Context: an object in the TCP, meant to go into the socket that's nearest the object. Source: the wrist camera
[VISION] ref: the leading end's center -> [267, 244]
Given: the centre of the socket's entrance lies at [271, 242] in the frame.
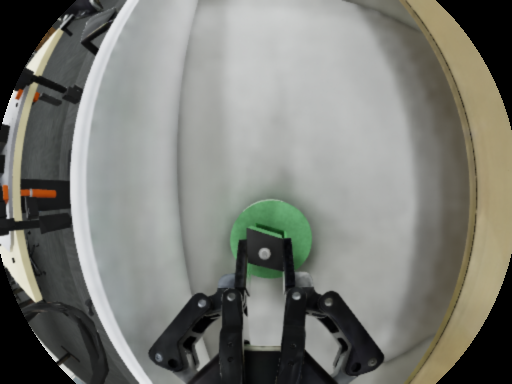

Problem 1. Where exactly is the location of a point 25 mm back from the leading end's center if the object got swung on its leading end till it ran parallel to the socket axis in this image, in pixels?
[268, 255]

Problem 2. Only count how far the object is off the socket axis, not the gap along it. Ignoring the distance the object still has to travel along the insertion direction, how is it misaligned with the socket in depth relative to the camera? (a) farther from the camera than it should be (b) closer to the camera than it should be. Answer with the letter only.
b

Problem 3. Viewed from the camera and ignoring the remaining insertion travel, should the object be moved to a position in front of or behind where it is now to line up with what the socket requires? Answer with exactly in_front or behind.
behind

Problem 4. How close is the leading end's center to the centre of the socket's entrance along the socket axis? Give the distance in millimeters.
Can't tell exactly at this size: probably 0 to 13 mm. A closer look would settle it.

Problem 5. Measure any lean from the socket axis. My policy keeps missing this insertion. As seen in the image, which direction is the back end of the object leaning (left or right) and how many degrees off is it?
Left, 2.9 degrees

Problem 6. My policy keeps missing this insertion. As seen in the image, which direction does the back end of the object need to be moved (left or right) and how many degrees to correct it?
Right, 2.9 degrees

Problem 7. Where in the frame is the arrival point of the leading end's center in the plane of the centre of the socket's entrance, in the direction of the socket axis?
[266, 241]

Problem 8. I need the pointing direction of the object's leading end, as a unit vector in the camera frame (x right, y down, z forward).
[0.10, 0.12, 0.99]

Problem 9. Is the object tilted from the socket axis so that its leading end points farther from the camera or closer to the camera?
farther

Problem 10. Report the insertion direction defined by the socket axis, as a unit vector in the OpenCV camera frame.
[0.03, -0.01, 1.00]
